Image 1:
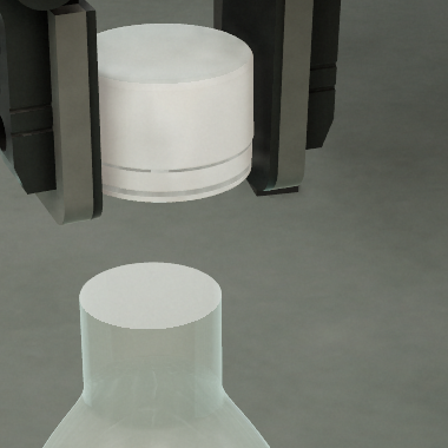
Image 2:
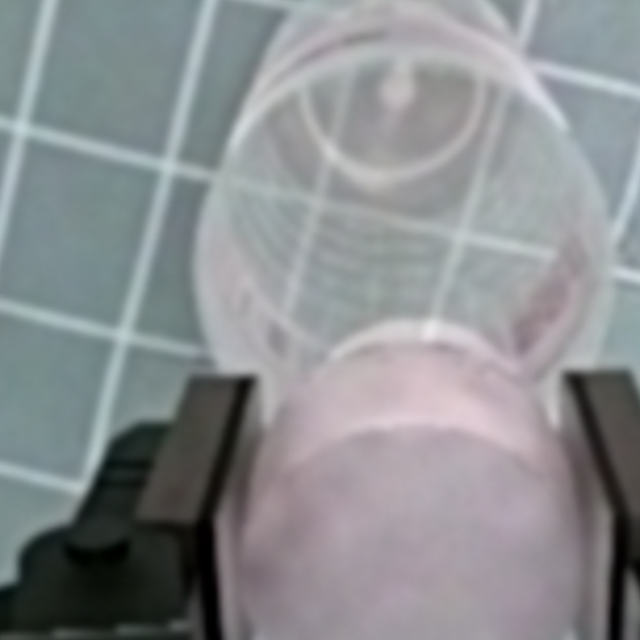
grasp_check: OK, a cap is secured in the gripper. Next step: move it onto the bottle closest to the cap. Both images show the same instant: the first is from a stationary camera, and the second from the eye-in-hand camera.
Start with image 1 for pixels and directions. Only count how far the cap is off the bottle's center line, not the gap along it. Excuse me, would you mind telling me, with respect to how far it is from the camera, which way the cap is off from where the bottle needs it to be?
Too near the camera
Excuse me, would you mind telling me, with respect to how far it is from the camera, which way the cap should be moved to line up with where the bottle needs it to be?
Farther from the camera
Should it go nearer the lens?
No
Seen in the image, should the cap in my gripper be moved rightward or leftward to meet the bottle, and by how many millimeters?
Leftward, 2.7 mm
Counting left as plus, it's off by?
-2.7 mm
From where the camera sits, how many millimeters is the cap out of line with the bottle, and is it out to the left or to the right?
2.7 mm, to the right
